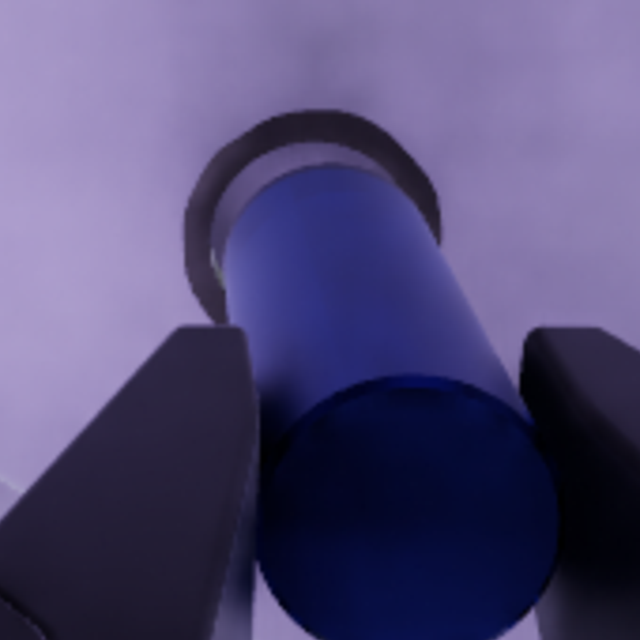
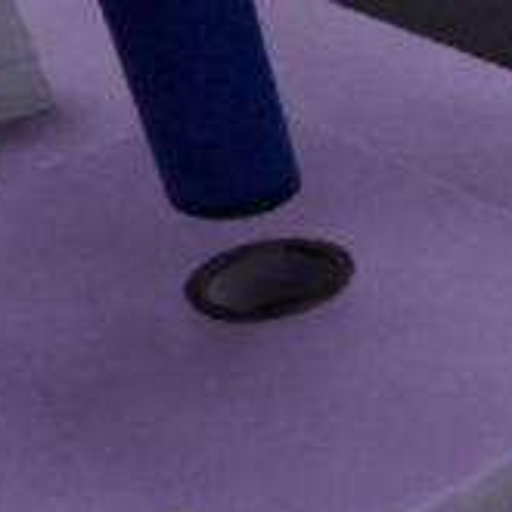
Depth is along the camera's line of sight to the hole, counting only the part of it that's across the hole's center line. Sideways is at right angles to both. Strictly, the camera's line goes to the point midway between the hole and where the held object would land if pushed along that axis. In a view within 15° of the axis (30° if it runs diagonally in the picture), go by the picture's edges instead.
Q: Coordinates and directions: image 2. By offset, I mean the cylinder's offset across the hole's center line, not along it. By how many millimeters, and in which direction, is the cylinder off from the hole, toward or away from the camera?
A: 1.4 mm toward the camera
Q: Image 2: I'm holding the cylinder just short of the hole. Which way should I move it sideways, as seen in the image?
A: Right.
